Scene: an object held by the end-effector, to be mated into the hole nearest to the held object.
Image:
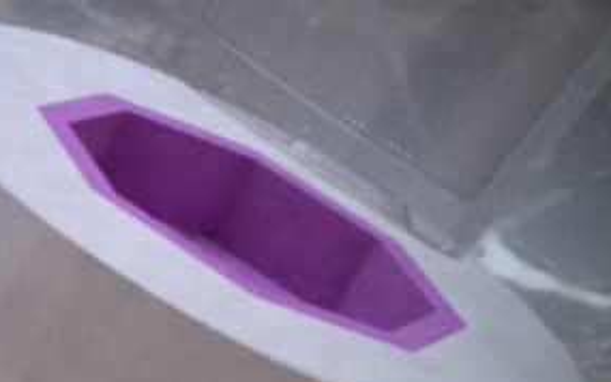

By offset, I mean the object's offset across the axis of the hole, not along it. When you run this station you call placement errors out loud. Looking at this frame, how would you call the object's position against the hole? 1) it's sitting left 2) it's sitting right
2
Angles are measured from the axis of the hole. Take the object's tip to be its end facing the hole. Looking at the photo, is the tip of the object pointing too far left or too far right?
It's pointing too far left.
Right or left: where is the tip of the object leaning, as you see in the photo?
left
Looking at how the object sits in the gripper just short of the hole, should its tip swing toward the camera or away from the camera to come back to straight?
Its tip should swing 13° away from the camera.
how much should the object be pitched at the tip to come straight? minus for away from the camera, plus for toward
-13°
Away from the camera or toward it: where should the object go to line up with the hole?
Toward it
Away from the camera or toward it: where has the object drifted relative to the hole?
Away from it
